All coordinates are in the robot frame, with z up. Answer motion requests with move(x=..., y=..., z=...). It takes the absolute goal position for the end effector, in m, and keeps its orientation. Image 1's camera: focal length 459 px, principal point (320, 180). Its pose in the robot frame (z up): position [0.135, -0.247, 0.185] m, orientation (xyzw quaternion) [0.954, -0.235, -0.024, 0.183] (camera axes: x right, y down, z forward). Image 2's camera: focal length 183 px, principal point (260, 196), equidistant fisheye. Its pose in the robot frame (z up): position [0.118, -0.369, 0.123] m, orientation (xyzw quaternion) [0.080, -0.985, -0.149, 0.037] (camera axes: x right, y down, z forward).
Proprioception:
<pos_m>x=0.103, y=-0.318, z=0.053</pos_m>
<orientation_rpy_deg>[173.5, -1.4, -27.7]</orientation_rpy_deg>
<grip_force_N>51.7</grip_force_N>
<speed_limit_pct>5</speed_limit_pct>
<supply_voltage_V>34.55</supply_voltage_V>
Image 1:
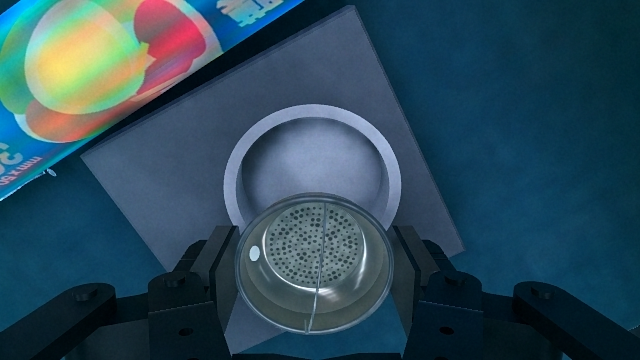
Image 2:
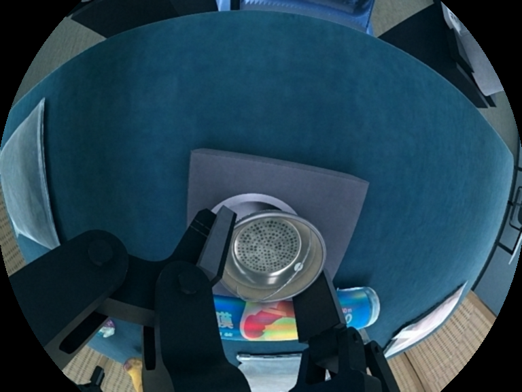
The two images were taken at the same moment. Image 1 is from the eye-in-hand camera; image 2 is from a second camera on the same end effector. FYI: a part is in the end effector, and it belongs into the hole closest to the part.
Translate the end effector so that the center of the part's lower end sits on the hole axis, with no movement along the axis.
move(x=0.109, y=-0.307, z=0.053)
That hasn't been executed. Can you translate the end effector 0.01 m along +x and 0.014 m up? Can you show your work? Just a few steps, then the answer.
Now at x=0.103, y=-0.318, z=0.053
Move by x=0.010, y=0.000, z=0.014
x: 0.103 + 0.010 = 0.113
y: -0.318 + 0.000 = -0.318
z: 0.053 + 0.014 = 0.067
So: move(x=0.113, y=-0.318, z=0.067)
